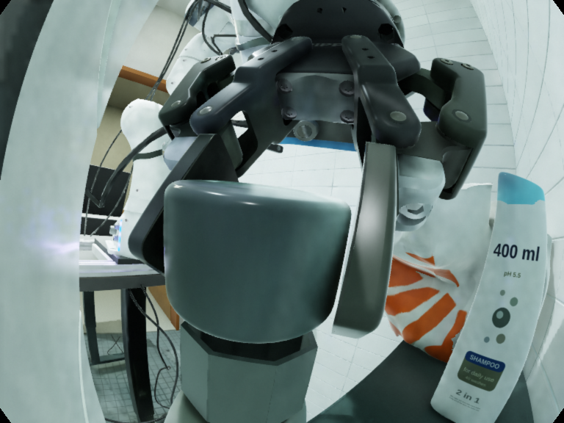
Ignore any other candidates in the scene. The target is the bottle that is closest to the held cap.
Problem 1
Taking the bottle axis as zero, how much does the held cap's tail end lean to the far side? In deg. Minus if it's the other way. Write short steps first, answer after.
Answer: If it were straight, the held cap would be seen about 72° from end-on
It's seen about 60° from end-on
Its tail end leans 72 - 60 = 12° to the near side, so its bottom points to the far side
Answer: -12
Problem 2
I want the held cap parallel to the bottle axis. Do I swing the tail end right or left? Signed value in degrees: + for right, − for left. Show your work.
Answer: Bottom at [251, 294]
20 mm back along its center line: [260, 204]
If it were straight, that would be at [264, 204]
The difference has a component of 3.7 px left
At about 4.85 px/mm, that's 3.7 / 4.85 = 0.8 mm
Its tail end leans asin(0.8 / 20) = 2° that way, so its bottom points right
Answer: +2
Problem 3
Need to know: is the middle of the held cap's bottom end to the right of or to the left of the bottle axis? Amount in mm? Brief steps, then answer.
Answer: Bottom at [251, 294], bottle at [251, 327]
Gap along the axis ≈ 8.0 mm
Pushed straight on, it lands at [247, 326]
Its miss has a component of 4.2 px left
Scale that way ≈ 4.38 px/mm
Offset = 4.2 / 4.38 = 1.0 mm
Answer: left, 1.0 mm
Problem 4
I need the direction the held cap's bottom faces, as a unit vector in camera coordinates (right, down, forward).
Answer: [-0.12, 0.98, 0.16]
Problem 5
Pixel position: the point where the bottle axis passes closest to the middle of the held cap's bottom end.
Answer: [255, 295]
